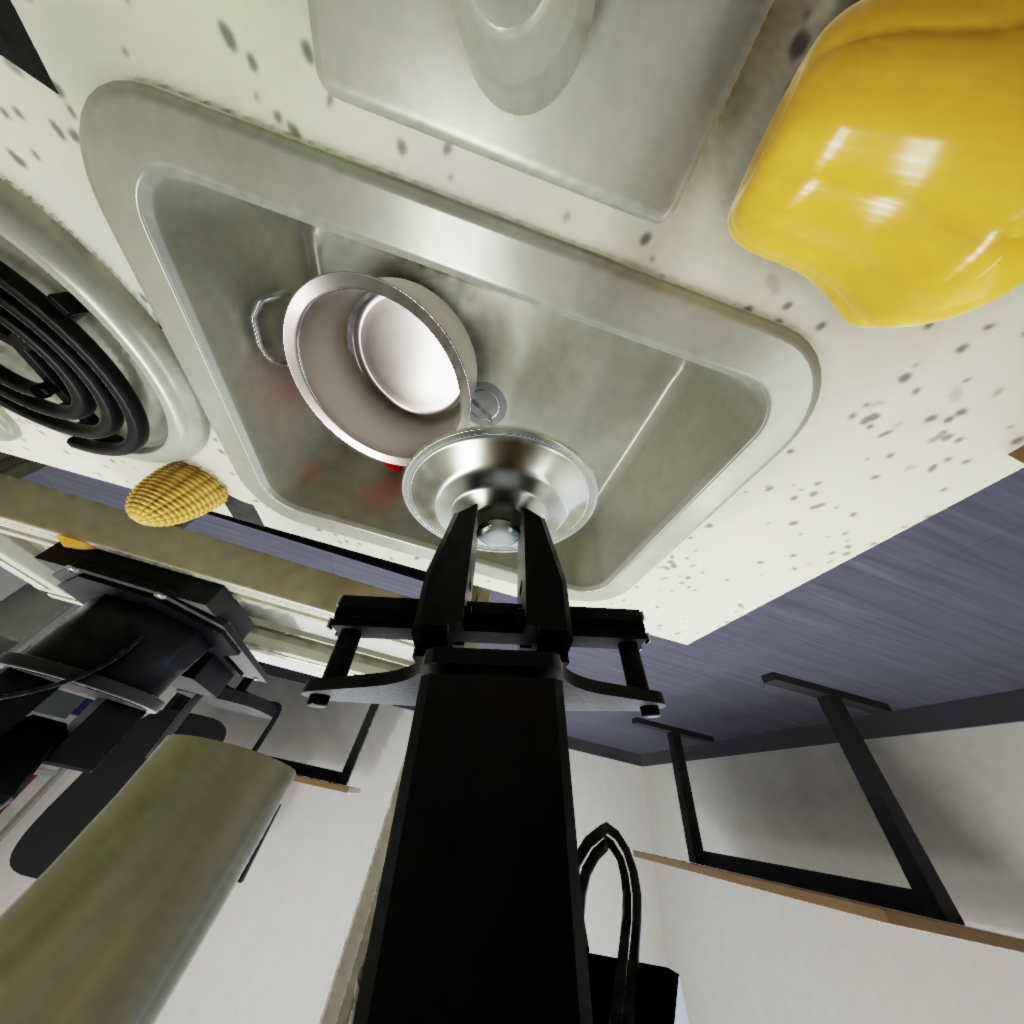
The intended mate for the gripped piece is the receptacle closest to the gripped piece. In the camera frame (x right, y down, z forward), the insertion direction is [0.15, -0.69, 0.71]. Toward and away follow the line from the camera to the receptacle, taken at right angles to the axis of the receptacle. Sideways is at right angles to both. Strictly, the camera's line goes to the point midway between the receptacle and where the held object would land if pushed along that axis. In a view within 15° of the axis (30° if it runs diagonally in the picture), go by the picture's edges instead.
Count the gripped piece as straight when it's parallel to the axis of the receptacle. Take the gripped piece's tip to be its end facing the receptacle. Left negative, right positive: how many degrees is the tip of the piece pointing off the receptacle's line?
-10°
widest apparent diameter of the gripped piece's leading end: 195 px
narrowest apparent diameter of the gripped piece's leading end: 124 px
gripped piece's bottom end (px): (500, 502)
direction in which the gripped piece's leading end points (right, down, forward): [0.02, -0.80, 0.60]
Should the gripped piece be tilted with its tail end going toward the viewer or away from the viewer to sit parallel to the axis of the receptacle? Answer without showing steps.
toward
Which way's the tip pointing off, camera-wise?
Toward the camera.
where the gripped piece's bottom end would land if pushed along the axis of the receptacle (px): (507, 476)
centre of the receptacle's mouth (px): (453, 465)
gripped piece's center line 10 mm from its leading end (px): (499, 520)
